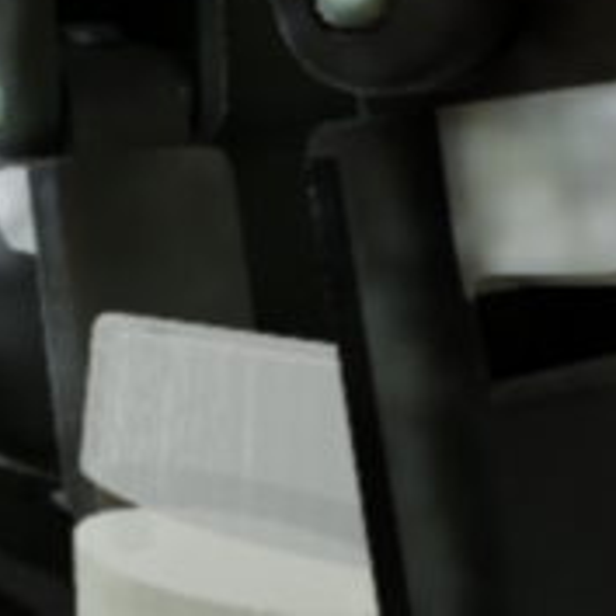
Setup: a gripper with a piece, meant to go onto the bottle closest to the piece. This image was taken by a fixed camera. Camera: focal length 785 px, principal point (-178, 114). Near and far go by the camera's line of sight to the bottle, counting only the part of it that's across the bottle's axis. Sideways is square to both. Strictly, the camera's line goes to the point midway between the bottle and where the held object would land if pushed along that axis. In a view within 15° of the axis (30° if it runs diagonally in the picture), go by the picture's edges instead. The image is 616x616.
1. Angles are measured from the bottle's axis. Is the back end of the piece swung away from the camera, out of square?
Yes

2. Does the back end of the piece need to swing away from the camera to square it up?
No

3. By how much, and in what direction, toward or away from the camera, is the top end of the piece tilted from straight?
3° away from the camera

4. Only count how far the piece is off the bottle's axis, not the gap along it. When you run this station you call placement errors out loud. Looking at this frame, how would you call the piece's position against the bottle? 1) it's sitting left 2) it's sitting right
2

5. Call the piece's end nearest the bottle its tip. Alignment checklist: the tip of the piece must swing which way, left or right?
right

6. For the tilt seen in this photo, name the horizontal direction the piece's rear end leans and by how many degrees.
Right, 6°
